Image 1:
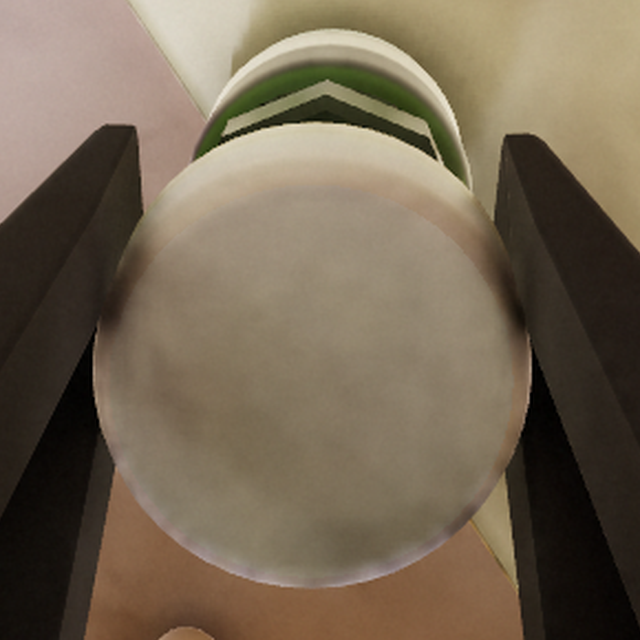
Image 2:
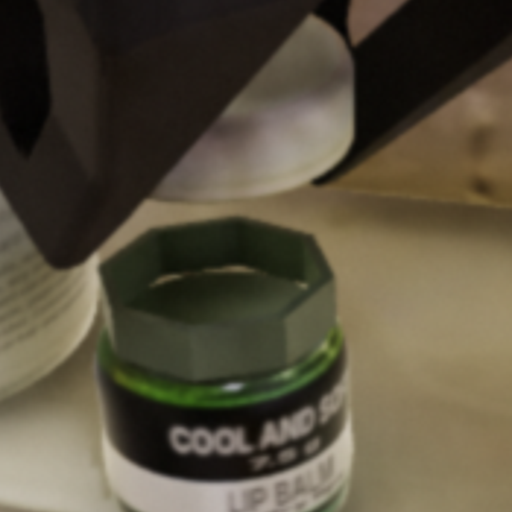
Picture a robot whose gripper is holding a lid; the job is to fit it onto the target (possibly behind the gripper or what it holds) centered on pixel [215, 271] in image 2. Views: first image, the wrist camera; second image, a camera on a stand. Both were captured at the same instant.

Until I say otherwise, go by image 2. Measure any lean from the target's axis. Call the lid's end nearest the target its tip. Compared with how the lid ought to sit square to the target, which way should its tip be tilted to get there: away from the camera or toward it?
Toward it

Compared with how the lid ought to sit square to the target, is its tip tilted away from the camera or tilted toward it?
Away from the camera

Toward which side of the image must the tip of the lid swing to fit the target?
Right

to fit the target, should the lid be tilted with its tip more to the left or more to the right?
right

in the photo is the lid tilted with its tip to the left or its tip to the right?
left
